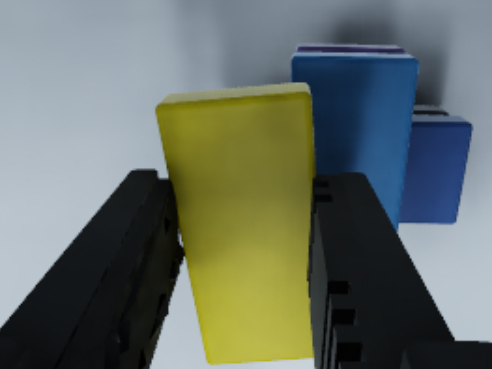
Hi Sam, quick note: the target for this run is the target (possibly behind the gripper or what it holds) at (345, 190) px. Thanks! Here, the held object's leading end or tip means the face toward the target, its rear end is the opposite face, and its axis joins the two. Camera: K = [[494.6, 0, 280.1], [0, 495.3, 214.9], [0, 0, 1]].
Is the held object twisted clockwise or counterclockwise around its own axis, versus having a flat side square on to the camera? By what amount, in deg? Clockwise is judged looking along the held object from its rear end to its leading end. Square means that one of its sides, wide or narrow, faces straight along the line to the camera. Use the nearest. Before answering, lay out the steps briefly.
Across its leading end, its midline runs from (190, 232) to (317, 222)
Square to the camera, that would run from (189, 220) to (316, 233)
So it's rolled about 12° counterclockwise
Final answer: Counterclockwise, 12°
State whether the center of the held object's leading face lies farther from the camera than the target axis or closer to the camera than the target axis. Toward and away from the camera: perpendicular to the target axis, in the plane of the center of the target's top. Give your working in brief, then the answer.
Leading end at (253, 227), target at (345, 190)
Gap along the axis ≈ 9.6 mm
Pushed straight on, it lands at (257, 202)
Its miss has a component of 8.8 px farther from the camera
Scale that way ≈ 5.45 px/mm
Offset = 8.8 / 5.45 = 1.6 mm
Final answer: Farther
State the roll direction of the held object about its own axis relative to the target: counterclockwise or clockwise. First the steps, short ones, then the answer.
Across its leading end, its midline runs from (190, 232) to (317, 222)
Matched to the target, that would run from (189, 226) to (317, 228)
So it's rolled about 6° counterclockwise
Final answer: Counterclockwise
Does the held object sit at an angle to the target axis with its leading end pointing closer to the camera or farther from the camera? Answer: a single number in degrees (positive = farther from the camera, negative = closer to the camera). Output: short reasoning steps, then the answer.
If it were straight, the held object would be seen about 26° from end-on
It's seen about 29° from end-on
Its rear end leans 29 - 26 = 3° farther from the camera, so its leading end points closer to the camera
Final answer: -3
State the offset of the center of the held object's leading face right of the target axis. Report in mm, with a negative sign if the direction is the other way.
-15.0
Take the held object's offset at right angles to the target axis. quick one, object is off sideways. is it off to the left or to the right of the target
to the left
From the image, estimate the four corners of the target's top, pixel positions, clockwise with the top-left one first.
(289, 54), (422, 57), (391, 300), (284, 297)
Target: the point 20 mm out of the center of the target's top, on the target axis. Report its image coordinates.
(360, 246)
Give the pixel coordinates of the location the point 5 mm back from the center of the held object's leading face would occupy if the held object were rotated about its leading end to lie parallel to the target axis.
(251, 242)
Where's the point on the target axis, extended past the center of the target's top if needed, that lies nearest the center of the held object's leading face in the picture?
(352, 213)
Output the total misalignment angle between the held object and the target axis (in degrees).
3°
